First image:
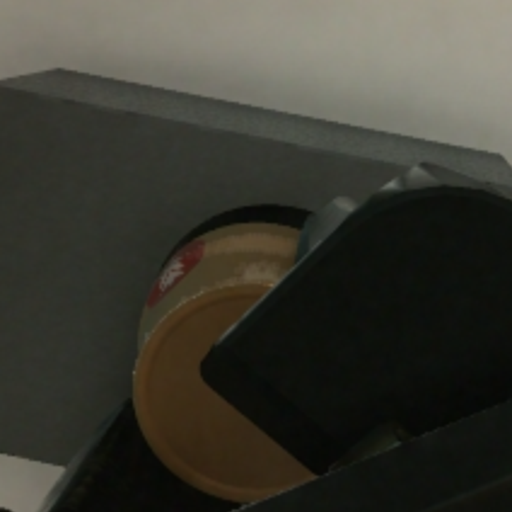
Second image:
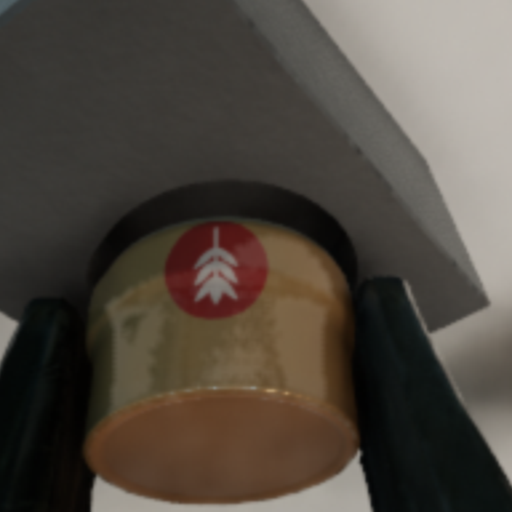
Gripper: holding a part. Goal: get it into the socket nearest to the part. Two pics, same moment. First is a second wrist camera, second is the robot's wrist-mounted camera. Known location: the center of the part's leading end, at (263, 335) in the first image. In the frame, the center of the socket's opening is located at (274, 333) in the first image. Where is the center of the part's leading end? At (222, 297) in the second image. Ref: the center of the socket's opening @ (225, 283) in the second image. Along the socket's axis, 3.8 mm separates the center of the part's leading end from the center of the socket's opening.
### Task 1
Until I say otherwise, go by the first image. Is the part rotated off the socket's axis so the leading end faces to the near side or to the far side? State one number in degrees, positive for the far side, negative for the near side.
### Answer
-3

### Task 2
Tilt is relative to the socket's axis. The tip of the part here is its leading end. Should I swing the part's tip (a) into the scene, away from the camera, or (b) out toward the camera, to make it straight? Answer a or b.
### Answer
a

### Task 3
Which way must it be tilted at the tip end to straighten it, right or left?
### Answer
right

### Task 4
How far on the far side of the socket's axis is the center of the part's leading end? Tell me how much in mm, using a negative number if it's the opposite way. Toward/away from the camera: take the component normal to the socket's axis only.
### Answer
-1
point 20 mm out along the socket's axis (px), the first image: (260, 379)
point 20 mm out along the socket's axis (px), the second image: (228, 412)
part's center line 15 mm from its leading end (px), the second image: (223, 401)
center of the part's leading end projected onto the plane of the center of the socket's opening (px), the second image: (222, 276)
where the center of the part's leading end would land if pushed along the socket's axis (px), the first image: (265, 327)
